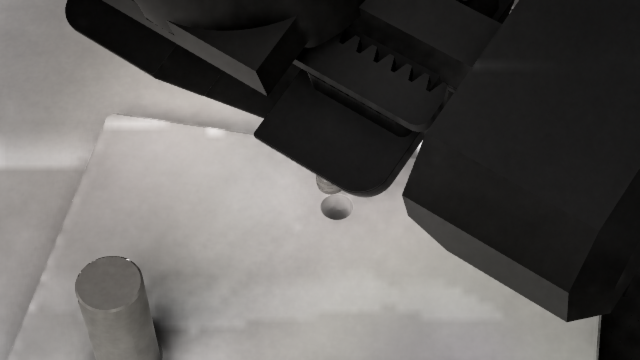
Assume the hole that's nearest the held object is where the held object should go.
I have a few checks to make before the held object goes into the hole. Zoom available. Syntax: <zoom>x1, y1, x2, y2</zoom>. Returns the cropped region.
<zoom>280, 140, 380, 240</zoom>
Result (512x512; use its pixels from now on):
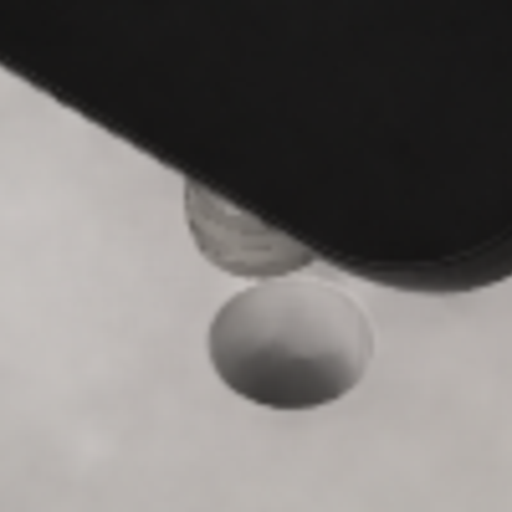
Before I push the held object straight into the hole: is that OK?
Not yet. Shift the held object 1.7 mm right and 1.2 mm to the far side. Then push it straight in.
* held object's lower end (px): (261, 219)
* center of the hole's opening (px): (291, 340)
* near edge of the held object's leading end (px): (261, 280)
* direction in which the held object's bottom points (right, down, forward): [0.01, 0.62, 0.78]
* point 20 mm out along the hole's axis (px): (292, 114)
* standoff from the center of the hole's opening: 12.6 mm
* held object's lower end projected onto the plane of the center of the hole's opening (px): (261, 358)
